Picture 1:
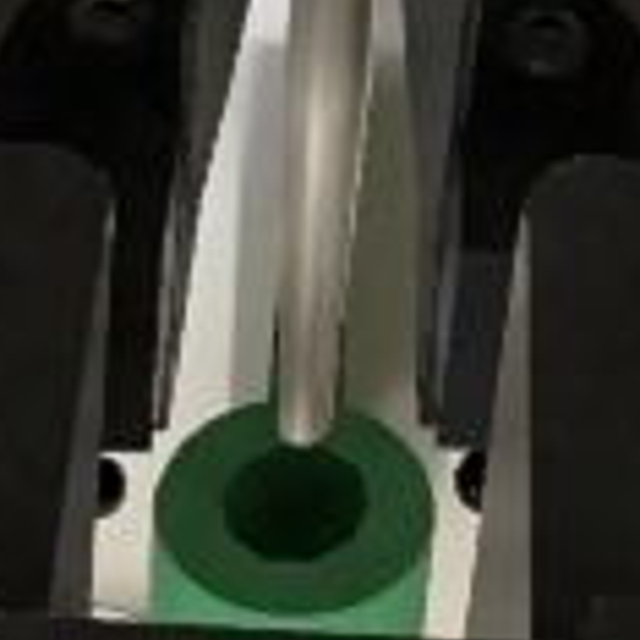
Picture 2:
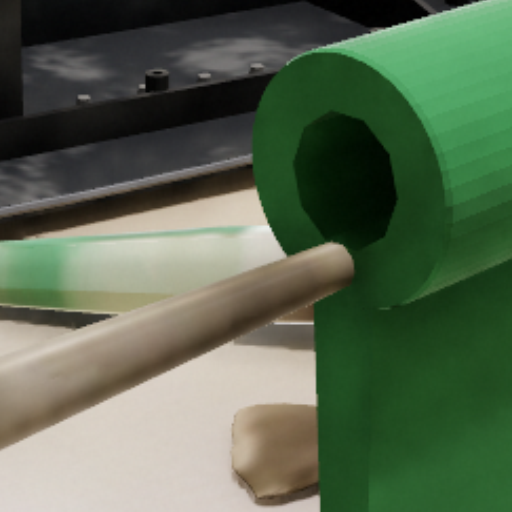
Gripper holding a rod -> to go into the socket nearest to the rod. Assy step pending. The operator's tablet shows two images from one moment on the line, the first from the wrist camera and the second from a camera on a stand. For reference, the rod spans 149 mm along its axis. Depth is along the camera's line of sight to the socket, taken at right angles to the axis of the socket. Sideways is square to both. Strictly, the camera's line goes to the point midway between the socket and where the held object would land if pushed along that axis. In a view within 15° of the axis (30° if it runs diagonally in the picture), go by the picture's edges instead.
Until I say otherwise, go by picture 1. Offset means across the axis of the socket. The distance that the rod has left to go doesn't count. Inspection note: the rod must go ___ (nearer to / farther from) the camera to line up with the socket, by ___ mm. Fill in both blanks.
Nearer to, 7 mm
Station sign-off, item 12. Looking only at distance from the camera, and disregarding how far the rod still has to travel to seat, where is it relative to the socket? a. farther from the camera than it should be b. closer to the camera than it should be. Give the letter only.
a
